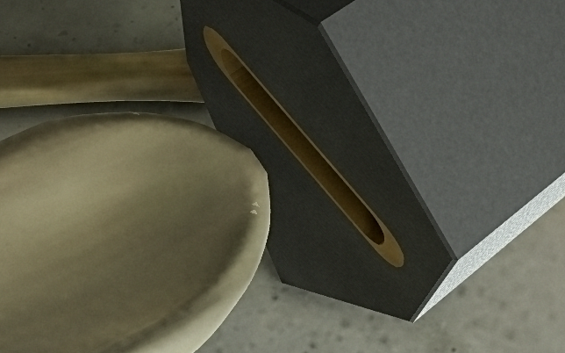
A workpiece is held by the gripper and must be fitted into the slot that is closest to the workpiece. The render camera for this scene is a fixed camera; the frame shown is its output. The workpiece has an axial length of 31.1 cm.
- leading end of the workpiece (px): [259, 164]
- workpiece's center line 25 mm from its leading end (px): [150, 218]
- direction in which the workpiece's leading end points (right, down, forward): [0.76, -0.45, 0.47]
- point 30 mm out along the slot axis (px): [184, 227]
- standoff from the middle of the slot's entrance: 10 mm
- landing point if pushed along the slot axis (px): [297, 138]
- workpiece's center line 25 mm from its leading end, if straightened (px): [158, 233]
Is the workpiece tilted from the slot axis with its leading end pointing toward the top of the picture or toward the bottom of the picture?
down
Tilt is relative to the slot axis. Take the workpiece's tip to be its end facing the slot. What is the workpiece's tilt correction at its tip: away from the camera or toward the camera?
The tip needs 5° toward the camera.
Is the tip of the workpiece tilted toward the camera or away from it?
away
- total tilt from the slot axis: 9°
